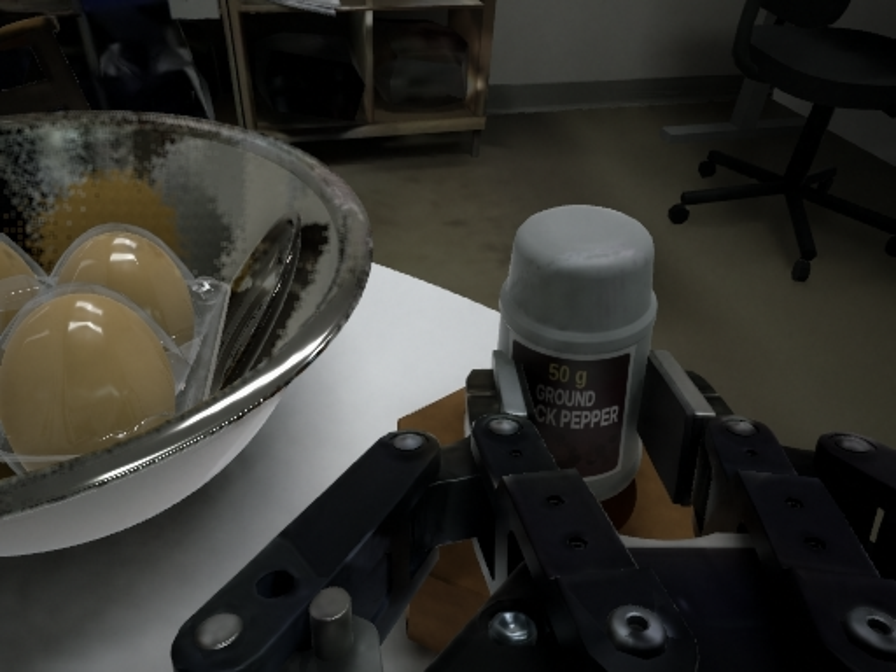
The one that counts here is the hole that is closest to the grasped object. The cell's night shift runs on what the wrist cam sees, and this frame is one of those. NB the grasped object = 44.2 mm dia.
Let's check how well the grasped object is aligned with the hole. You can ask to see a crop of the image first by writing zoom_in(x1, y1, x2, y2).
zoom_in(390, 100, 850, 560)
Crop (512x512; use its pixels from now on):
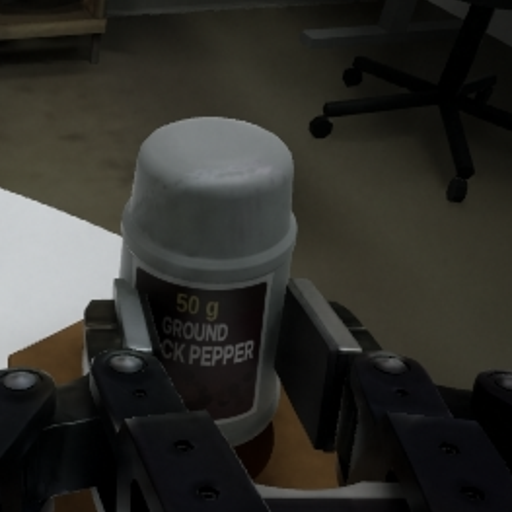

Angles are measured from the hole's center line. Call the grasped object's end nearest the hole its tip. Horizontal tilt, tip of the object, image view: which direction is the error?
Right

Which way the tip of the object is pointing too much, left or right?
It points too much to the right.

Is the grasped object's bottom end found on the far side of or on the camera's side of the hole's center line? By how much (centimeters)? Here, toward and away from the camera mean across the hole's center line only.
0.70 cm to the far side

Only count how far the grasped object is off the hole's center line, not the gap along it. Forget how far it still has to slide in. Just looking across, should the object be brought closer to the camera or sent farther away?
closer
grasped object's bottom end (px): [190, 385]
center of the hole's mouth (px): [184, 418]
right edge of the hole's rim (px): [273, 445]
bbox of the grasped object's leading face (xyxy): [105, 329, 277, 453]
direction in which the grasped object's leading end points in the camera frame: [0.03, 0.81, 0.59]
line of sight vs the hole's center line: 41°
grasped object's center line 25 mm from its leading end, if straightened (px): [209, 315]
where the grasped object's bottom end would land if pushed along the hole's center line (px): [187, 397]
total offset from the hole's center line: 0.70 cm
